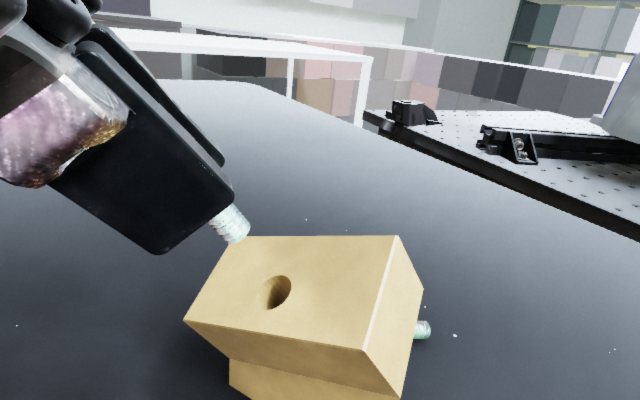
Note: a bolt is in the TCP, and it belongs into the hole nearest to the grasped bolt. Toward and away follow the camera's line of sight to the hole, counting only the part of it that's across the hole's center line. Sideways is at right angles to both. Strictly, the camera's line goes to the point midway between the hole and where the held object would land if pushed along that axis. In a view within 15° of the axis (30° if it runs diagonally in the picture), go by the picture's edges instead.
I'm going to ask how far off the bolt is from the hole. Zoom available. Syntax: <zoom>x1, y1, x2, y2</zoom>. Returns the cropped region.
<zoom>180, 180, 350, 350</zoom>
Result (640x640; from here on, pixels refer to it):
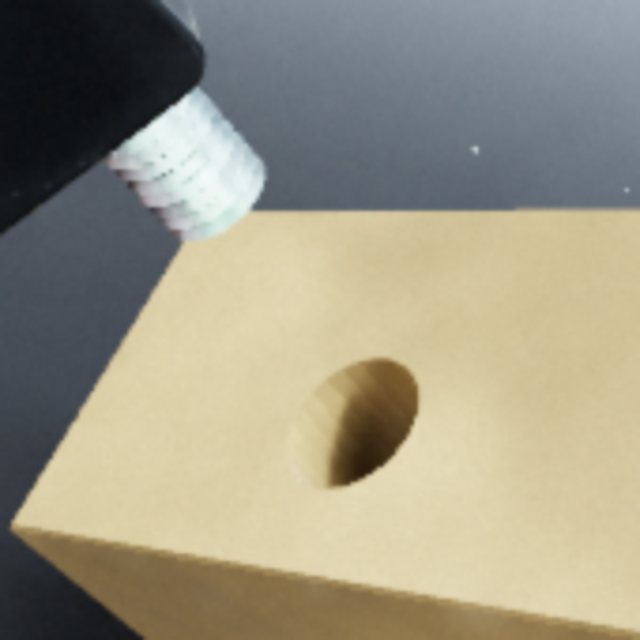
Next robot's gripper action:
Shift the bolt 3.1 mm left and 1.6 mm to the near side. Then guide it straight in.
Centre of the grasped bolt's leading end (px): (216, 196)
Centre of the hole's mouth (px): (352, 421)
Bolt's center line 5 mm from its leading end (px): (173, 148)
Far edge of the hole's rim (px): (320, 383)
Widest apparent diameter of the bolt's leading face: 115 px
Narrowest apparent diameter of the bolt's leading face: 63 px
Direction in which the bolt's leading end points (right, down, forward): [0.43, 0.67, 0.61]
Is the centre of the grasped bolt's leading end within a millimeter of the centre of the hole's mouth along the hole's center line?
No
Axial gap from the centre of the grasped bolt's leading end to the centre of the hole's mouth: 21.9 mm
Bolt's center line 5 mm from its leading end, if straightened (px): (174, 146)
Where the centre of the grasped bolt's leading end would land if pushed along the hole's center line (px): (374, 382)
